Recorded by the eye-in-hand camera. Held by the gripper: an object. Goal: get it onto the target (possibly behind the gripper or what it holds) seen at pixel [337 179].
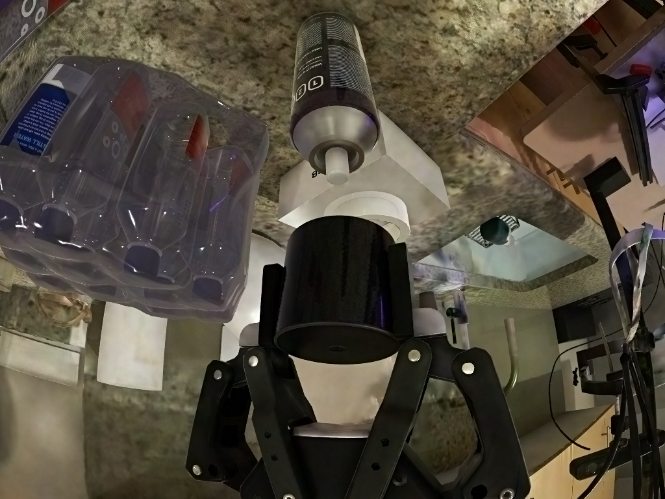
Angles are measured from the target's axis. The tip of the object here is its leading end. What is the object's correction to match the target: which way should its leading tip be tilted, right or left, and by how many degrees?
Left, 4 degrees
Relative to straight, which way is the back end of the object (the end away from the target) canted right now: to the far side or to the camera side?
Camera side
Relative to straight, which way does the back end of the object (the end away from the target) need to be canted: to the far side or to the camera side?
Far side
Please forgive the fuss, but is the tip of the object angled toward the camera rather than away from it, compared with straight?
No
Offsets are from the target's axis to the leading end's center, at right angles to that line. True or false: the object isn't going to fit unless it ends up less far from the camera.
True
